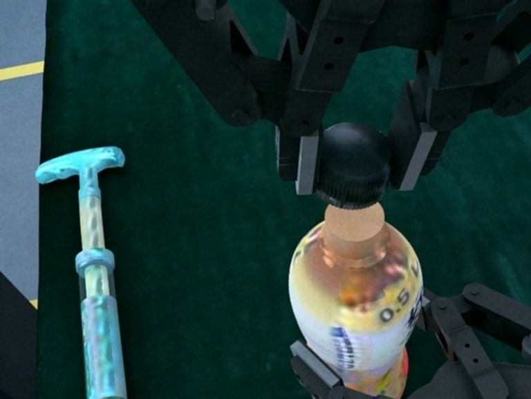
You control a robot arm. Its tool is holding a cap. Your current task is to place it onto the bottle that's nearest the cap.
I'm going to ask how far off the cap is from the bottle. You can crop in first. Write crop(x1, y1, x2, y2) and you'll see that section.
crop(250, 120, 410, 280)
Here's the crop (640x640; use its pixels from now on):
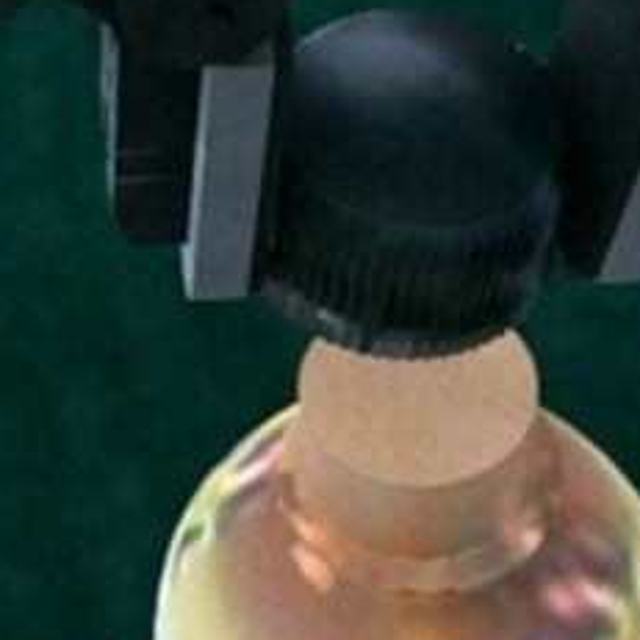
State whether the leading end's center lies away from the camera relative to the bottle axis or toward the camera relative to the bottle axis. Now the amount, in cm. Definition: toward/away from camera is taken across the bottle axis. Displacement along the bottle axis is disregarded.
0.14 cm toward
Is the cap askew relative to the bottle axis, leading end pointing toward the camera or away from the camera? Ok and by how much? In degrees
2 degrees toward
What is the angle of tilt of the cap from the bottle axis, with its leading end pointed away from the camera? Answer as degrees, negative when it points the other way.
-2
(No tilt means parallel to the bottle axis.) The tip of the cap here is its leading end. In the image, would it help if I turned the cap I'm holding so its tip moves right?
Yes
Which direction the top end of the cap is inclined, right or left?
It is inclined to the right.
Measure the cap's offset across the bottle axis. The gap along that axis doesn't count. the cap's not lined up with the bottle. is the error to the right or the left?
to the left
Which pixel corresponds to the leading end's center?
[396, 236]
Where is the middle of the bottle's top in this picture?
[417, 386]
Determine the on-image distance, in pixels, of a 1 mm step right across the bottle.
9.7
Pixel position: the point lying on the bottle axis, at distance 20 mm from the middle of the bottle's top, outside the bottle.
[416, 271]
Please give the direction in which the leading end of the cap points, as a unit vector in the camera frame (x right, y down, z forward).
[-0.01, 0.61, 0.79]
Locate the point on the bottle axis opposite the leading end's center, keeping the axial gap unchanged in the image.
[415, 224]
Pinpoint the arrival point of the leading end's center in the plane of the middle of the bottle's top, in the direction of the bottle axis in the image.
[399, 396]
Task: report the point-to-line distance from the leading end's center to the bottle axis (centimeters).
0.23
